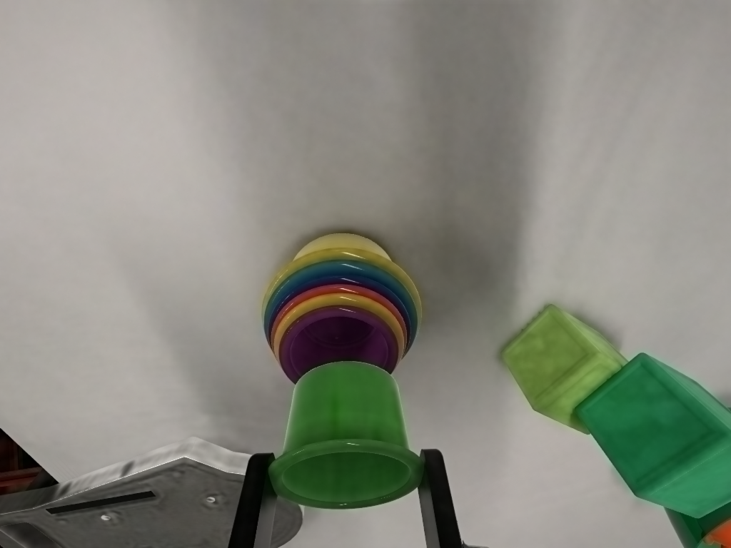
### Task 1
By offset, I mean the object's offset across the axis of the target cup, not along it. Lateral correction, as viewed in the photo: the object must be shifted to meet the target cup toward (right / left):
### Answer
Left

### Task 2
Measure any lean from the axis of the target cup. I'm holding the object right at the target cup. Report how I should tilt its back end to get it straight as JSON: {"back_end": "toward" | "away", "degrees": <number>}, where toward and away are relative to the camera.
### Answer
{"back_end": "toward", "degrees": 9.8}

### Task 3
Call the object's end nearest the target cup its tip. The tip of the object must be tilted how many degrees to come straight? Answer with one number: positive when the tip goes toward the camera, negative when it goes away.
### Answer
-9.8°

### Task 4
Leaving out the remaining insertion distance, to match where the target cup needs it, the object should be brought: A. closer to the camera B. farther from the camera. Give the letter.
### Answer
B

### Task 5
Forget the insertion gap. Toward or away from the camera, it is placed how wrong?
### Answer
Too much toward the camera

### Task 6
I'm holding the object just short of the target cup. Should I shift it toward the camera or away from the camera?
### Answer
I should shift it away from the camera.
